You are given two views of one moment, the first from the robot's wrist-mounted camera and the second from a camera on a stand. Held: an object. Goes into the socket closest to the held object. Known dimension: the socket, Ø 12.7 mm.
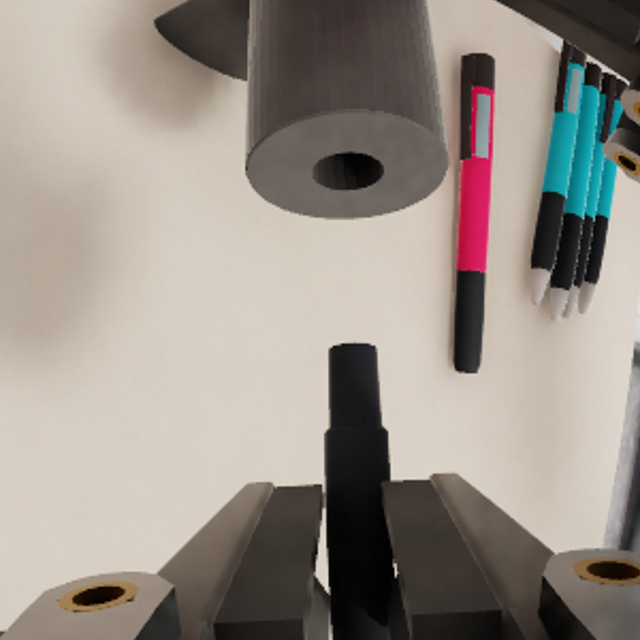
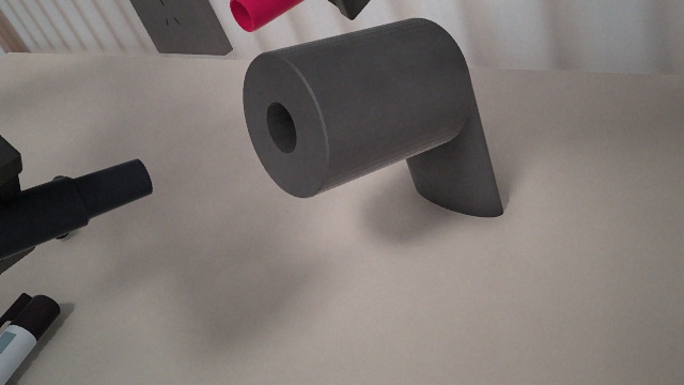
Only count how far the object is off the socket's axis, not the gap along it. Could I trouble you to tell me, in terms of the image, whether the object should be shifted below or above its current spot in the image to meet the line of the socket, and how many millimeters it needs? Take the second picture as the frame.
Above, 0.9 mm
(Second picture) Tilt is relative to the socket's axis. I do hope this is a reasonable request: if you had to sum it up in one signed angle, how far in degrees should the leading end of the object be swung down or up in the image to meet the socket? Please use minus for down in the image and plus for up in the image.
-2°
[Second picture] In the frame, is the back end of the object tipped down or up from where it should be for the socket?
down
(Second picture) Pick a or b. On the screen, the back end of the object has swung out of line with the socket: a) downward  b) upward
a
